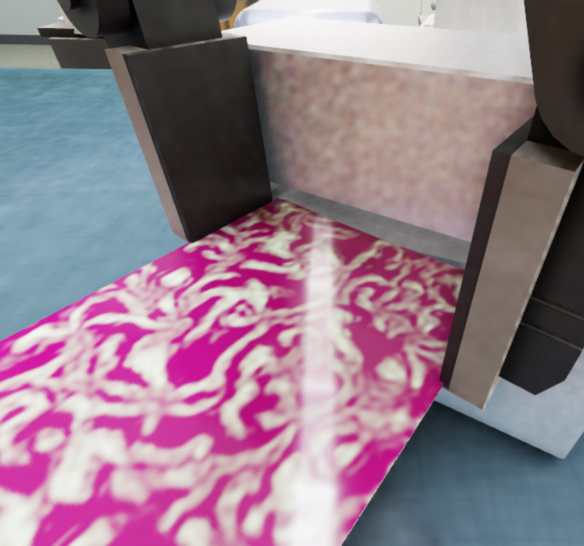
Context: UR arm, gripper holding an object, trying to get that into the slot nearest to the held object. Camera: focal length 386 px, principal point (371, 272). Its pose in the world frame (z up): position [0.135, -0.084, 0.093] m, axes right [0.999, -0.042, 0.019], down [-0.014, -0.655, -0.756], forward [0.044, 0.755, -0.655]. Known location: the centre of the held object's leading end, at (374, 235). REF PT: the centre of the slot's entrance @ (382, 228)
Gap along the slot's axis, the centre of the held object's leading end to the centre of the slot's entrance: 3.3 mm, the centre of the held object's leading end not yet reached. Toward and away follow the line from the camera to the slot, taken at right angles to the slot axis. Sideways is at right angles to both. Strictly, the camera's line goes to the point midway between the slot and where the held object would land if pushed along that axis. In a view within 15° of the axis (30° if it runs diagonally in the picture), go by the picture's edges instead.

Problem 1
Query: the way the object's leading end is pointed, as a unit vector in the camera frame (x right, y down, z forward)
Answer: [0.57, -0.52, 0.63]
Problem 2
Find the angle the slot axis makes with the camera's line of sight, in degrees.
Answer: 42°
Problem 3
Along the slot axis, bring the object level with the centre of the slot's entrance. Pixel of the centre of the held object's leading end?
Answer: (382, 227)
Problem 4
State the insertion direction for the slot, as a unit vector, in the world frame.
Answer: [0.52, 0.85, 0.00]
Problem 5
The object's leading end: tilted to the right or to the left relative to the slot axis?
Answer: Right
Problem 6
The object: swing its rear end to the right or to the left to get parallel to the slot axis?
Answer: Right
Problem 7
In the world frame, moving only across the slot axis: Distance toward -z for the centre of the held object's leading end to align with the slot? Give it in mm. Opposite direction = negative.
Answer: +0.1
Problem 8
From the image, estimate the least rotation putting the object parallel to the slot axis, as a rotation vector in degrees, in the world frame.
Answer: [1, 0, 6]
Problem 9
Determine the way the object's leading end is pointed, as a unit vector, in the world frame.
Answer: [0.61, 0.80, -0.01]
